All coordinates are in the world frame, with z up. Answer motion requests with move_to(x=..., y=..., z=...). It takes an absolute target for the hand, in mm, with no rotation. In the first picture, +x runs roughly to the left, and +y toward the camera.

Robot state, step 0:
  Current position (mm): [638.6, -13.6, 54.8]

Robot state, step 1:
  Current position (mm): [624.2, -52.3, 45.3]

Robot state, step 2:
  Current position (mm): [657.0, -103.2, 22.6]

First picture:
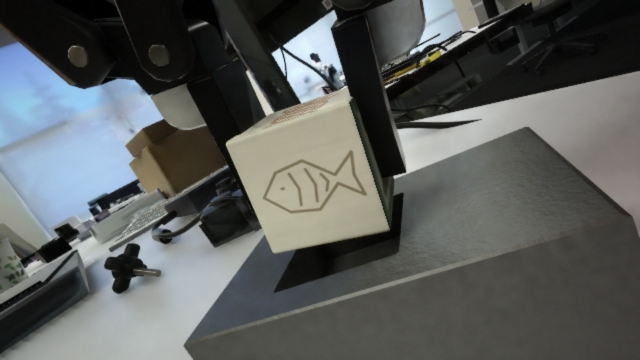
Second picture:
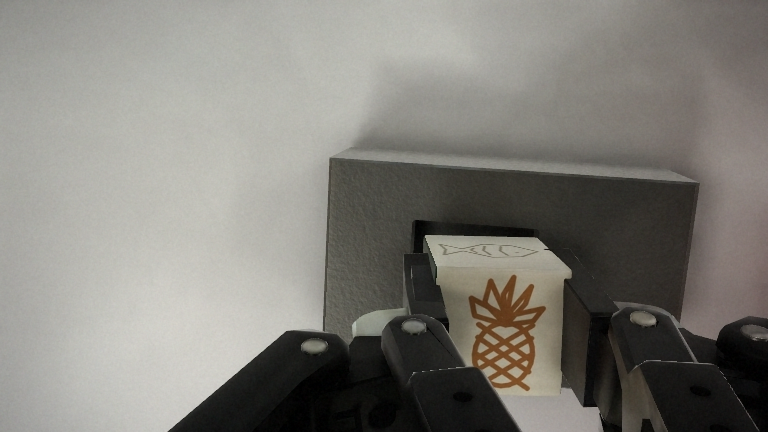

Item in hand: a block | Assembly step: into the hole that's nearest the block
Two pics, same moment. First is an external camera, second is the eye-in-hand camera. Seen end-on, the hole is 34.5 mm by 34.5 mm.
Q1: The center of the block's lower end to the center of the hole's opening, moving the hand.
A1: move_to(x=658.9, y=-103.4, z=16.1)

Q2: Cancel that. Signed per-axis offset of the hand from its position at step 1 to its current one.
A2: [32.8, -50.9, -22.7]

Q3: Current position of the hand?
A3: [657.0, -103.2, 22.6]
